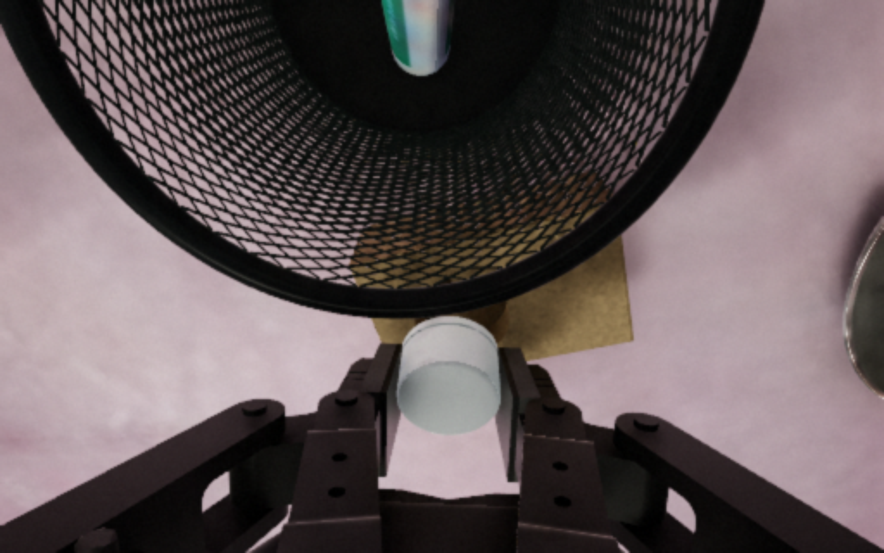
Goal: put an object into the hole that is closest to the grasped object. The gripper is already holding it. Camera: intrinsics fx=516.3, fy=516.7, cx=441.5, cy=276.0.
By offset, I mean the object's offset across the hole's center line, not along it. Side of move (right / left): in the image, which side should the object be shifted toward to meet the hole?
Right
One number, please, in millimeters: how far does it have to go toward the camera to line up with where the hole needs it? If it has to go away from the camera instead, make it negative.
+6 mm
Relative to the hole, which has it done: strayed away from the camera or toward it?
away
